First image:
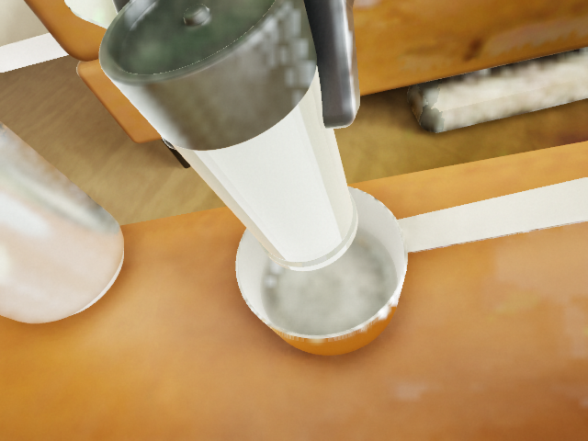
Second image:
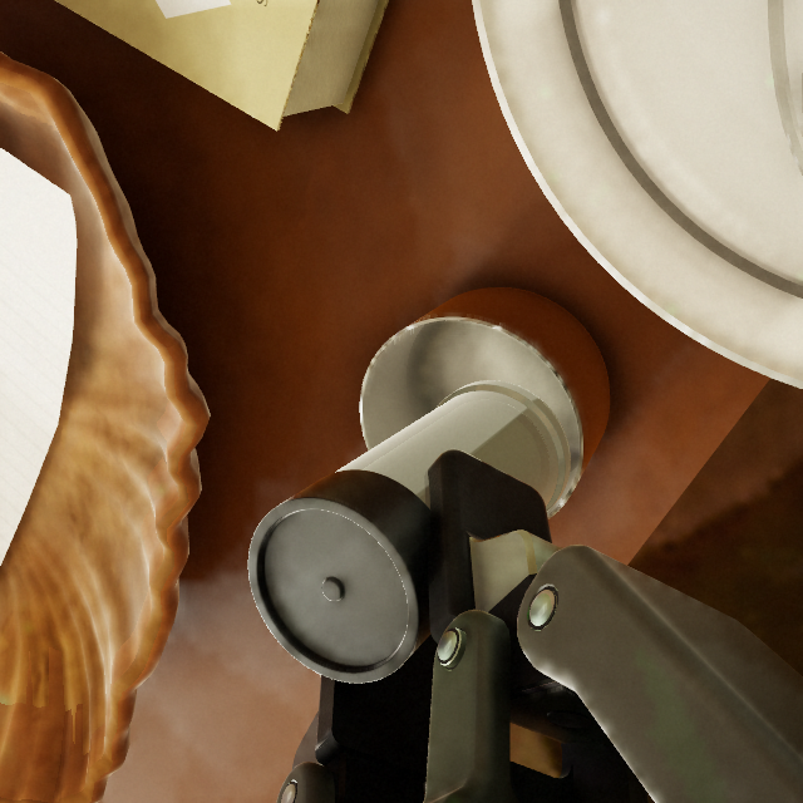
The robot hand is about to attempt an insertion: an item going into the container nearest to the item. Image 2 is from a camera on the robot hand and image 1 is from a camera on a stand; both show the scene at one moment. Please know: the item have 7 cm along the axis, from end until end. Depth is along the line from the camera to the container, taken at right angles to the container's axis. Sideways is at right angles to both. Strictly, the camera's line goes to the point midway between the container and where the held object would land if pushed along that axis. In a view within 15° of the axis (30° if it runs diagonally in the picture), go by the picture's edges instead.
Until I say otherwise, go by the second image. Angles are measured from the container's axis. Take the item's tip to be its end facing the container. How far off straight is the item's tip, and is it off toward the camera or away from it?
4°, away from the camera
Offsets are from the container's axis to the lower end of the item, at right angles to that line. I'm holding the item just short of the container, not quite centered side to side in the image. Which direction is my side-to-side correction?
Leftward.
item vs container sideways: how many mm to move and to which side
8.6 mm, left
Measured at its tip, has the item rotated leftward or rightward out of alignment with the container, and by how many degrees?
Rightward, 5°
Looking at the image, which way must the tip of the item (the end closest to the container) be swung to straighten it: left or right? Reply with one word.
left
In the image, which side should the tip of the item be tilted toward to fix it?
Left
